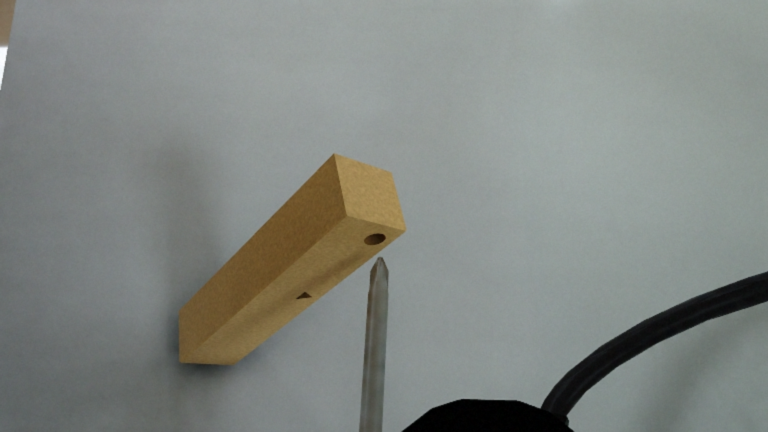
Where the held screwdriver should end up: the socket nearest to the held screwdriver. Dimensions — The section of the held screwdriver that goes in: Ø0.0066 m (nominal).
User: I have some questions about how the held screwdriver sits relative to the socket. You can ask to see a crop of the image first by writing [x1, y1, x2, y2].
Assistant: [320, 210, 460, 350]
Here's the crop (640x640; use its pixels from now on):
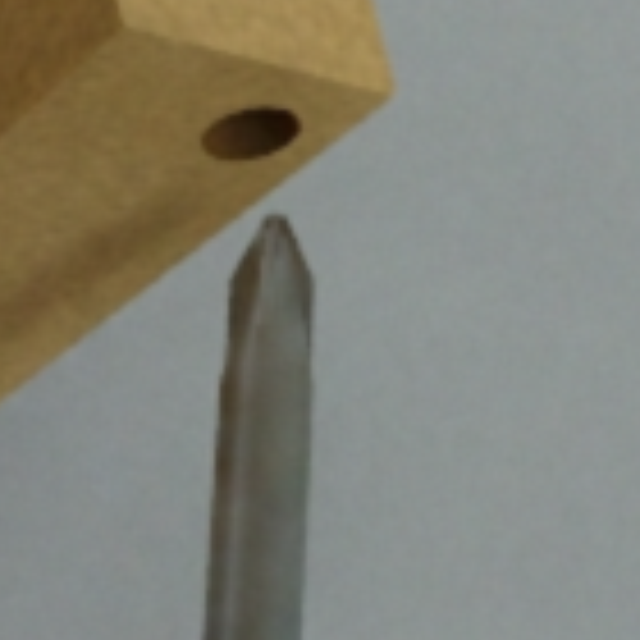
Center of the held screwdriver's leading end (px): (276, 218)
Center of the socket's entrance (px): (250, 134)
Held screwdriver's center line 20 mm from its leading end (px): (261, 480)
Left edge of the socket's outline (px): (200, 145)
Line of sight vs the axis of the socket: 61°
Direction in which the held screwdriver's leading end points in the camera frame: [0.05, -0.86, 0.50]
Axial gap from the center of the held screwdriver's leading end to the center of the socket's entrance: 6.2 mm
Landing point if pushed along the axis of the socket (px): (259, 146)

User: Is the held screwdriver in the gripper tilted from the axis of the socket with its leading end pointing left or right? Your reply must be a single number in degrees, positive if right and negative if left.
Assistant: 15

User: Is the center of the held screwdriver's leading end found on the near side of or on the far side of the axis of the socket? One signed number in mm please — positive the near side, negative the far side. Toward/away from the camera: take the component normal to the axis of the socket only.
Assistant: -2.0
